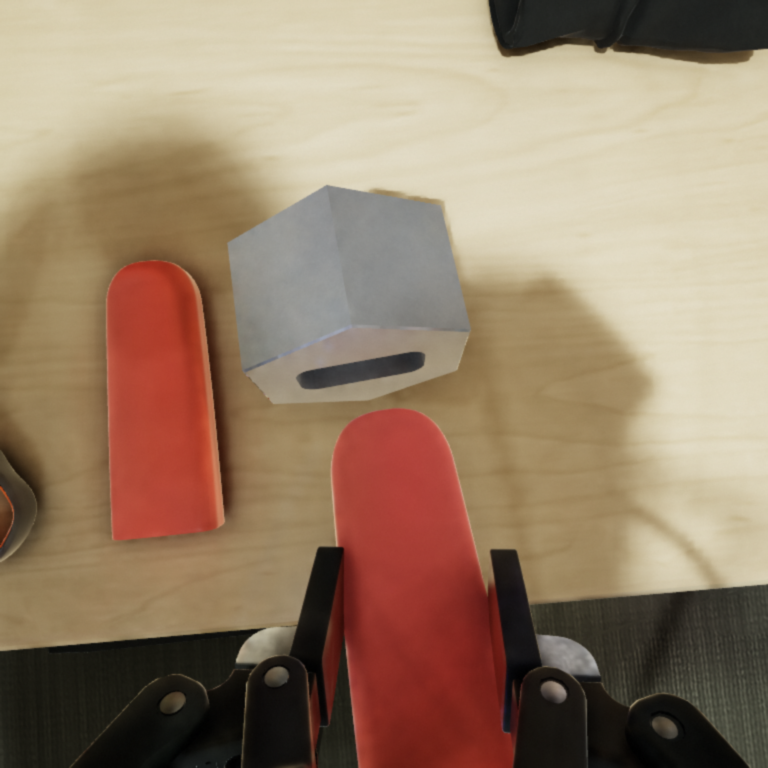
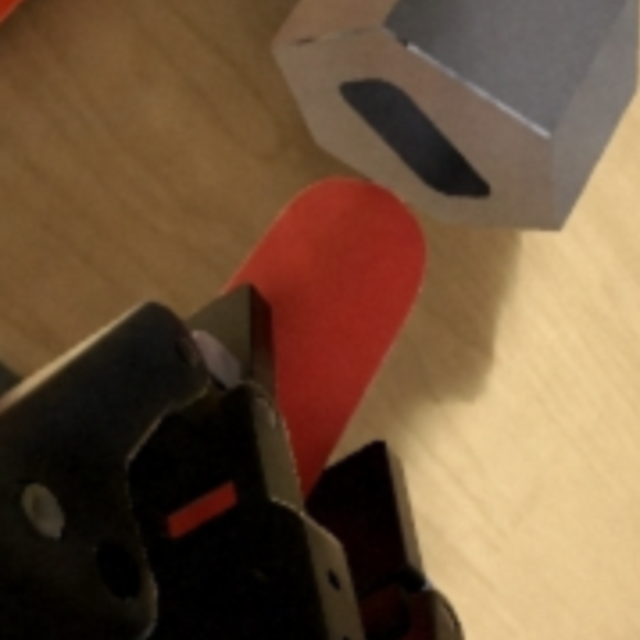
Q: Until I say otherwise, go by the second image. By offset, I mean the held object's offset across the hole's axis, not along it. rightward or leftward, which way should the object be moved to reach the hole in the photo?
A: leftward
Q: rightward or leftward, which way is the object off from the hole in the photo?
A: rightward
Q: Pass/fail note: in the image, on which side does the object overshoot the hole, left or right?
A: Right
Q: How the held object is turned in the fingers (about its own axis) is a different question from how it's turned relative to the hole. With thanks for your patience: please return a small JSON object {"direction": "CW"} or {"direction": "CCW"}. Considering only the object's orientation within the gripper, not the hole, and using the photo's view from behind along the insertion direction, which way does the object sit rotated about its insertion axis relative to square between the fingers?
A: {"direction": "CW"}
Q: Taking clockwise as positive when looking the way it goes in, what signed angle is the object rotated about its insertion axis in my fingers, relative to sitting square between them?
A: 11°
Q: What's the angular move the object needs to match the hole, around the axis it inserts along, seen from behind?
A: 8 degrees counterclockwise
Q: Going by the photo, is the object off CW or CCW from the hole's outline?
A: It's off 8° CW.
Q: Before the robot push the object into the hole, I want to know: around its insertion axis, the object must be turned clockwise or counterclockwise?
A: Counterclockwise
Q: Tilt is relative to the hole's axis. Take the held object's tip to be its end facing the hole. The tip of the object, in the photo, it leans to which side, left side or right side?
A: right
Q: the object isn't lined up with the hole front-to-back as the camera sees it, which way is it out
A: back, away from the camera
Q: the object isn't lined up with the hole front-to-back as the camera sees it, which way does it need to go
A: forward, toward the camera
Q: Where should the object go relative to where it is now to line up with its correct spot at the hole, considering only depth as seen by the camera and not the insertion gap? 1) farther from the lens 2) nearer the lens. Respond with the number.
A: 2
